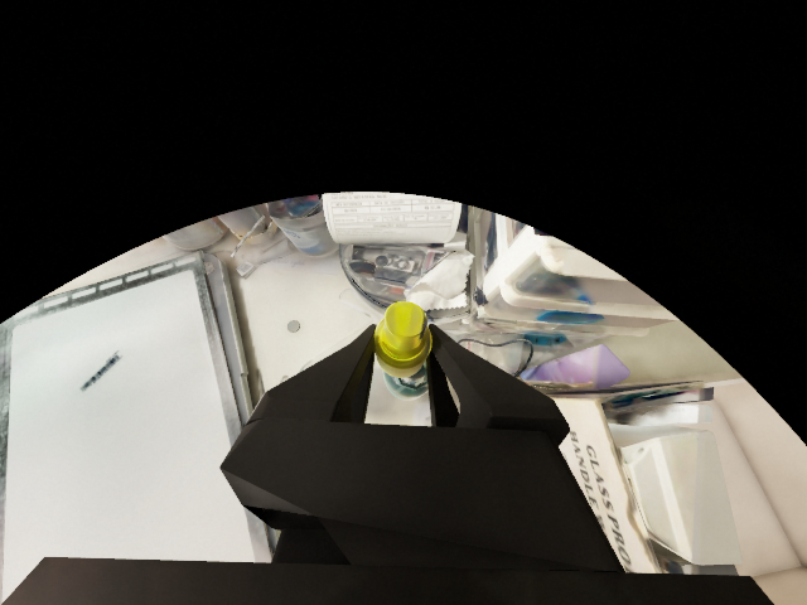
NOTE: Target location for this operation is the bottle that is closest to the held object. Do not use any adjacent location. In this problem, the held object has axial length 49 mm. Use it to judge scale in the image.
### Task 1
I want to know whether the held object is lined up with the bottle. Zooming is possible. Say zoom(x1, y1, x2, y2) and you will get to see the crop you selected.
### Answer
zoom(350, 290, 480, 420)
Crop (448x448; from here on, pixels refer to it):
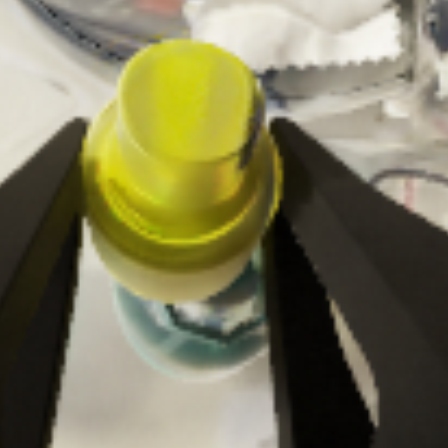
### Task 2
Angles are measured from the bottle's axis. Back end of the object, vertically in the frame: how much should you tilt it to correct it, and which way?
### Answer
6°, down
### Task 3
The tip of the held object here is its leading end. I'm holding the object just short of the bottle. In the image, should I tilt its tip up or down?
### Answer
Up
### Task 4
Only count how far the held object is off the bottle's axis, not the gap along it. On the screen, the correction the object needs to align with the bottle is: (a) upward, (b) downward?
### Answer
(b) downward
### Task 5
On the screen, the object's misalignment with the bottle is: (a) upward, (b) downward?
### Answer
(a) upward
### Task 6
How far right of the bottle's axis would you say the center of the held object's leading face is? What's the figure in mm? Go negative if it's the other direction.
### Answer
-8.4
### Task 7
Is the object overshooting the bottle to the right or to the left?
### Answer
left
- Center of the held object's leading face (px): (173, 213)
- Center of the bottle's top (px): (219, 270)
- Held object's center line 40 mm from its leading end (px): (186, 128)
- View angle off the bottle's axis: 8°
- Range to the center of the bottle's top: 14.8 cm
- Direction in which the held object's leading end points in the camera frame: [-0.05, 0.44, 0.90]
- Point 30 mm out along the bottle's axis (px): (240, 249)
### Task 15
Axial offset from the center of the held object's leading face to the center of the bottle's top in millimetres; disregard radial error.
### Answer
Unclear when looking along the axis: roughly 6 to 22 mm. A look from the side would settle it.
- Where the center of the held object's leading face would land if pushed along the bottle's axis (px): (170, 222)
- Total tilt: 6°
